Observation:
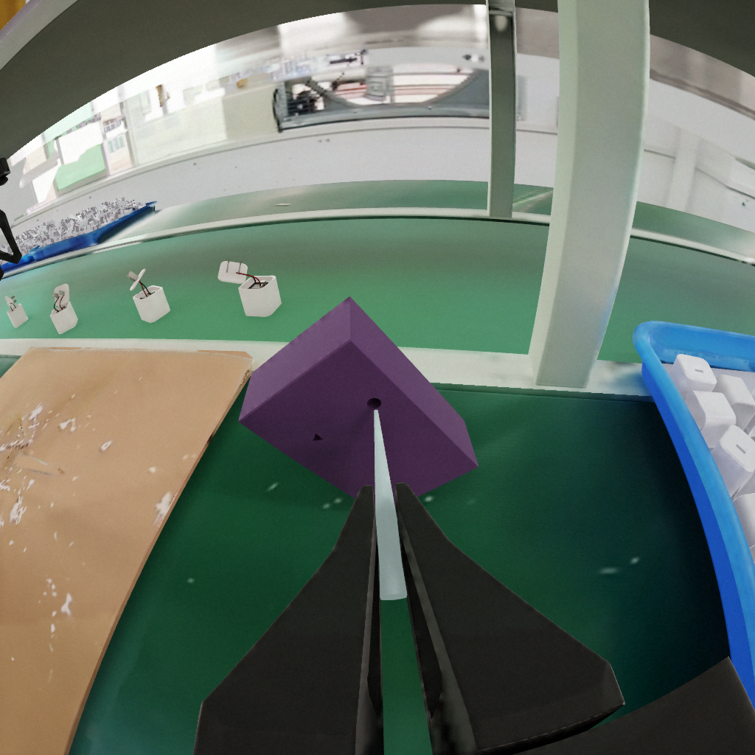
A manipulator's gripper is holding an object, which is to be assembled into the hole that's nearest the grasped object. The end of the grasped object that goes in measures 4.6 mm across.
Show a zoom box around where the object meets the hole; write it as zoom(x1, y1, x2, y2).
zoom(320, 380, 430, 490)
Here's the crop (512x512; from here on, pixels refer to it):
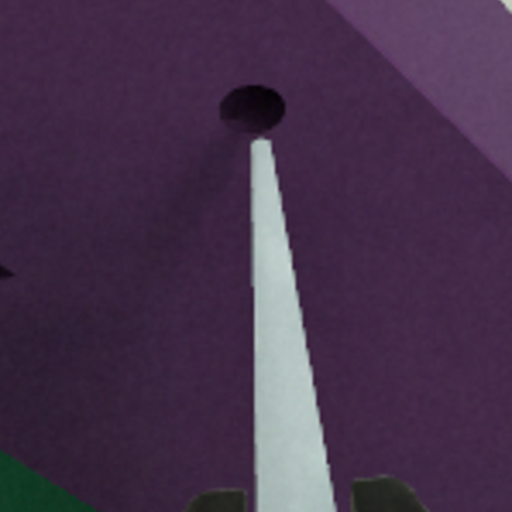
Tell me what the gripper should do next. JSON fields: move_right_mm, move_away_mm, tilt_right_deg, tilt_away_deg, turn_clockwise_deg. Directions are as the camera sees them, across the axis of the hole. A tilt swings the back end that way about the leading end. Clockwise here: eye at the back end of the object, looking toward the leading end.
{"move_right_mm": -0.4, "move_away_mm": -0.5, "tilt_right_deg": 0, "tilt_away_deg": -7, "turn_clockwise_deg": 0}
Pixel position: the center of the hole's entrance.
[252, 109]
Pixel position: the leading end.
[261, 144]
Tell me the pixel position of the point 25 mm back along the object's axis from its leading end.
[287, 426]
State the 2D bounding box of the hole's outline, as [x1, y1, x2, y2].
[218, 85, 285, 134]
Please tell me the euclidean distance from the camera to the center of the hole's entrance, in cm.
13.7 cm
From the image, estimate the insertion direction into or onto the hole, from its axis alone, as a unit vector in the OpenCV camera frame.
[-0.07, -0.63, 0.77]
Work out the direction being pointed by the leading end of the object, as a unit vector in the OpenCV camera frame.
[-0.07, -0.71, 0.70]
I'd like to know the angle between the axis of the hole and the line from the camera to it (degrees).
43°
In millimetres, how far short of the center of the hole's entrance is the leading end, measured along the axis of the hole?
3.5 mm
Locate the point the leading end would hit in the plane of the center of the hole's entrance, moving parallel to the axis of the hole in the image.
[258, 113]
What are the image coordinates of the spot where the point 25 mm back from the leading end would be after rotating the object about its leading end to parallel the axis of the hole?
[285, 403]
